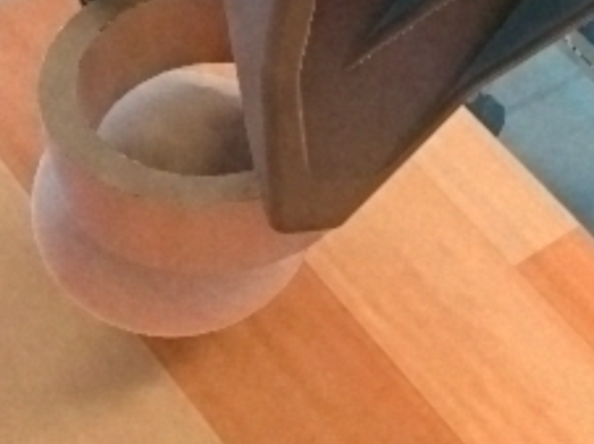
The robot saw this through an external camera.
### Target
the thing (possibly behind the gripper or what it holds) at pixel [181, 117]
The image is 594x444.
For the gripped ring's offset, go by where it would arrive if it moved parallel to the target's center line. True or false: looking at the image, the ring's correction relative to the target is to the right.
False

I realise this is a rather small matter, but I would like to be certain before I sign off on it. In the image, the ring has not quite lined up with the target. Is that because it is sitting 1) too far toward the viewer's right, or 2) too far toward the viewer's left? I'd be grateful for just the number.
1

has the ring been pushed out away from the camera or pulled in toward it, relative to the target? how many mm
pulled in toward the camera, 8.3 mm

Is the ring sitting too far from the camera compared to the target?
No

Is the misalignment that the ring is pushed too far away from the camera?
No

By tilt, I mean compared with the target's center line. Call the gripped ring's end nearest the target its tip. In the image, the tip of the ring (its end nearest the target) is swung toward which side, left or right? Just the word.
right

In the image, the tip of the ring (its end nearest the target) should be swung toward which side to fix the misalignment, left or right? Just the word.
left

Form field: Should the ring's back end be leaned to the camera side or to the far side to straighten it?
The back end should be leaned 2° to the far side.

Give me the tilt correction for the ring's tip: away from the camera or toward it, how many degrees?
Toward the camera, 2°
